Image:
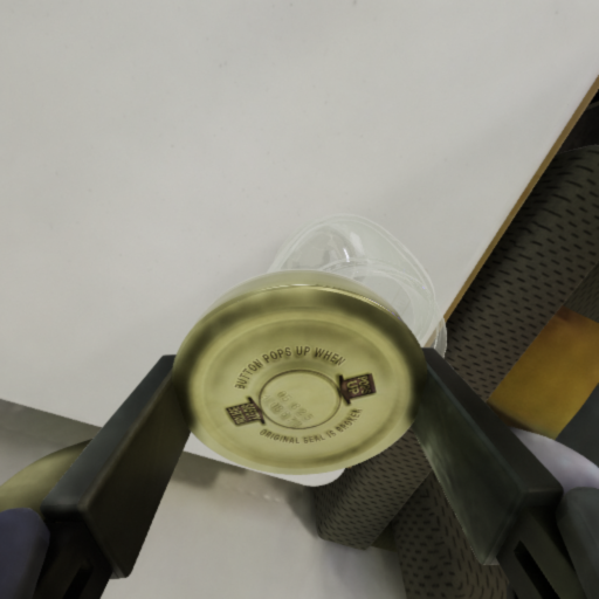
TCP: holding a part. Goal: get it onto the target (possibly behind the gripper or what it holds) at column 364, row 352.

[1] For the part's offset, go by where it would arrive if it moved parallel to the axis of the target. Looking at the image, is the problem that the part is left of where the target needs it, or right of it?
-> It's left of it.
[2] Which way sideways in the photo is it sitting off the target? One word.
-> left
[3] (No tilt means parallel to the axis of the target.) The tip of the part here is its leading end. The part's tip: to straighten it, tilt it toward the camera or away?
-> Away, by 7°.
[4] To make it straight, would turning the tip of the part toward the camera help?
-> No
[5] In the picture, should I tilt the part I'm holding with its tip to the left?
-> Yes
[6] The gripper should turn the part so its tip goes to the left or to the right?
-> So the tip goes to the left.
